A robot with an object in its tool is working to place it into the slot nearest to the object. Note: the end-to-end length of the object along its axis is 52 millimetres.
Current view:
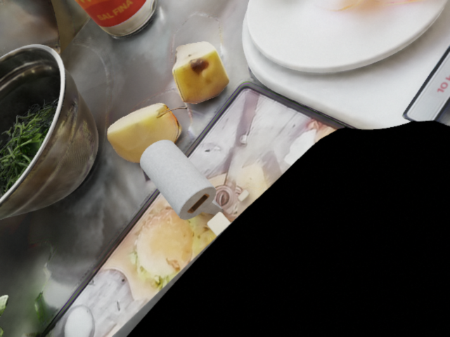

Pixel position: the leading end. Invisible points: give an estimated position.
(213, 217)
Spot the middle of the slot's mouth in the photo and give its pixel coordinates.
(198, 203)
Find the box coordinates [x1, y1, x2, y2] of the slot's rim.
[188, 194, 208, 212]
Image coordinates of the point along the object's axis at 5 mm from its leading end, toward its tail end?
(218, 223)
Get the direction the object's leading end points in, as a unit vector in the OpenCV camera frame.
[-0.63, -0.64, 0.44]
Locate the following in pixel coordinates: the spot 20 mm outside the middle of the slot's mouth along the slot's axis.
(217, 226)
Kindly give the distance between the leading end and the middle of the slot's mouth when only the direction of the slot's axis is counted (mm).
14.0 mm
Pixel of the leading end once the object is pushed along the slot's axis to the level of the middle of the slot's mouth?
(200, 202)
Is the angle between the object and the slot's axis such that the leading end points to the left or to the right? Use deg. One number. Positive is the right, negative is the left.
1
